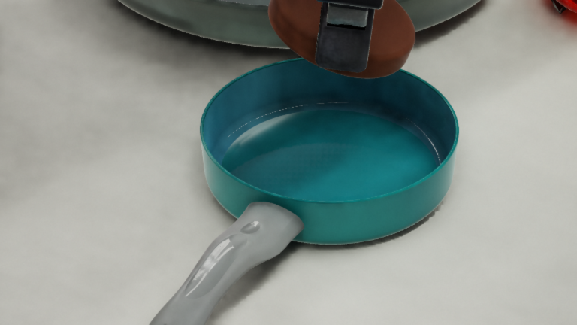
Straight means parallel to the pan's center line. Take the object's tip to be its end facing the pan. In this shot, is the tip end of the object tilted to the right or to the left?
It's tilted to the left.
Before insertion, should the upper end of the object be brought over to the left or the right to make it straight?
left
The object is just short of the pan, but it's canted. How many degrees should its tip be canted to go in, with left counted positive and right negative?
-19.3°
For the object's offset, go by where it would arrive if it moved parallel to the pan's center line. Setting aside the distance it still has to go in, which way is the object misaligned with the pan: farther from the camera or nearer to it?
Farther
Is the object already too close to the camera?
No
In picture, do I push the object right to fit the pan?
No
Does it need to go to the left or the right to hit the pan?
left
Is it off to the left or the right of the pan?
right
